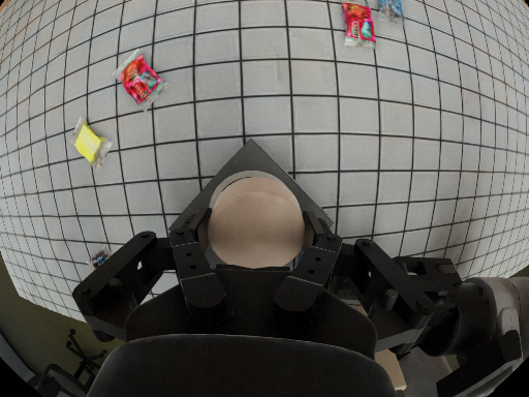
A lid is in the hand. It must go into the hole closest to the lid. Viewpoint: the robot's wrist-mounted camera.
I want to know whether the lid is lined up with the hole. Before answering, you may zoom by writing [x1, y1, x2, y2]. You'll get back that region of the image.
[180, 110, 330, 260]
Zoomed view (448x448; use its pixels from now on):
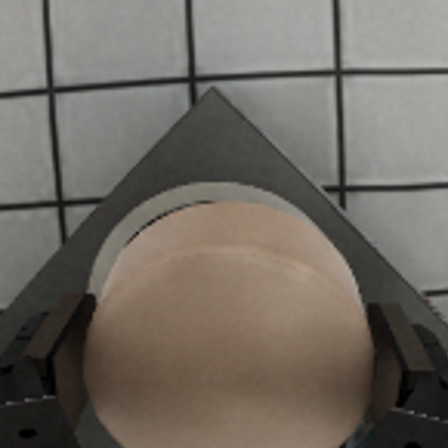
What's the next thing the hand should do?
Tilt the lid's tail end 11° toward the camera, pivoting on its leading end. Move the lid 4 mm left and 9 mm away from the camera. Then guide it straight in.
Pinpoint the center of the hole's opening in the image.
[217, 313]
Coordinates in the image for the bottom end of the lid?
[231, 322]
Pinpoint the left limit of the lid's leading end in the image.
[102, 311]
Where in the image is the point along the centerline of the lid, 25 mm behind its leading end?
[228, 383]
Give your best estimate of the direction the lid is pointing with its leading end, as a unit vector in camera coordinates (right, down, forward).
[0.00, -0.45, 0.89]
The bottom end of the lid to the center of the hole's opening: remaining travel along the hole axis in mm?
Hard to tell from this far: about 15 to 36 mm. A closer look would help.
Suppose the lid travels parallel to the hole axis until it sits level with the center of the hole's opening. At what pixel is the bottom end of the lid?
[233, 284]
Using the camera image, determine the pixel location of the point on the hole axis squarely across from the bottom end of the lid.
[212, 355]
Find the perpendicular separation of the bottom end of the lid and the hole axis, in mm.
10 mm
